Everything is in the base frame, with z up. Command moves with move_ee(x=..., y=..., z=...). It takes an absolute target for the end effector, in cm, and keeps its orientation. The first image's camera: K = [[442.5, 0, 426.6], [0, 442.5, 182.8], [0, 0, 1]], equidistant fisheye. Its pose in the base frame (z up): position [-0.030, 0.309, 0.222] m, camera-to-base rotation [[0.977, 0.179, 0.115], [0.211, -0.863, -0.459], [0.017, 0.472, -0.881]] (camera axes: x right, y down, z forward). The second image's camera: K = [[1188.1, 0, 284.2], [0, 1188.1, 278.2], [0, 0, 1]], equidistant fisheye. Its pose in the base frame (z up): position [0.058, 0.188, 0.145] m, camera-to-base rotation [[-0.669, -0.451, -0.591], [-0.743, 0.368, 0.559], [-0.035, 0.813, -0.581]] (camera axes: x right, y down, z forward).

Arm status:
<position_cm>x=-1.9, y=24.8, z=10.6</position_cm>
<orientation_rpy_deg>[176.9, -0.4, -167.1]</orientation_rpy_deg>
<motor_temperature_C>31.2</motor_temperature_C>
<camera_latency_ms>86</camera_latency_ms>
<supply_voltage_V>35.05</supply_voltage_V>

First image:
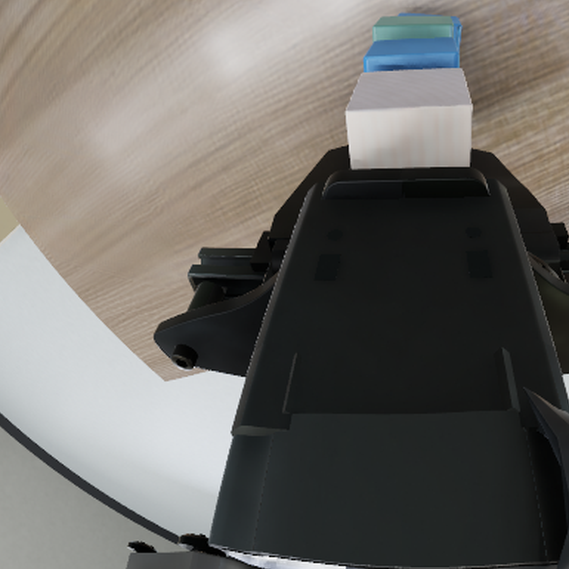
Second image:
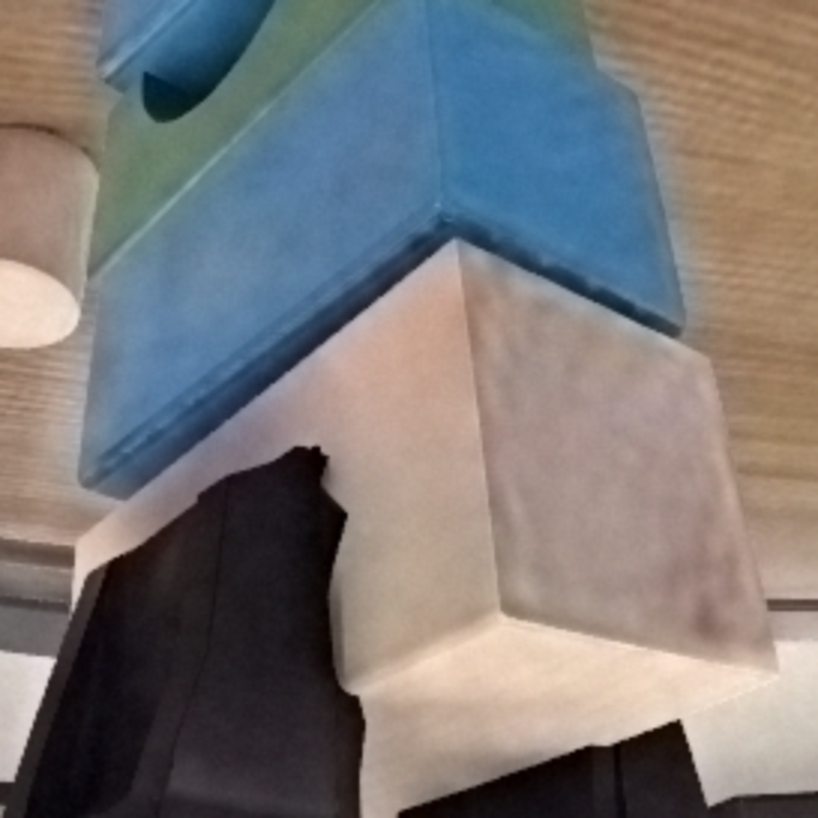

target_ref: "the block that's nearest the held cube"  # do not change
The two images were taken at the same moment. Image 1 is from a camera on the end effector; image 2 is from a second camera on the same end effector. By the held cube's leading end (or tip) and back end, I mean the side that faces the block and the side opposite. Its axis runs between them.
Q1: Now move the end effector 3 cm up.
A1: move_ee(x=-1.9, y=24.8, z=13.6)

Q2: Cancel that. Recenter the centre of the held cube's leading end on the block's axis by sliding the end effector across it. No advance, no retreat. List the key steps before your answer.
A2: Now at x=-1.9, y=24.8, z=10.6
Move by x=0.0, y=0.2, z=0.0
x: -1.9 + 0.0 = -1.9
y: 24.8 + 0.2 = 25.0
z: 10.6 + 0.0 = 10.6
Answer: move_ee(x=-1.9, y=25.0, z=10.6)

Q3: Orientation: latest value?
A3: [176.9, -0.4, -167.1]
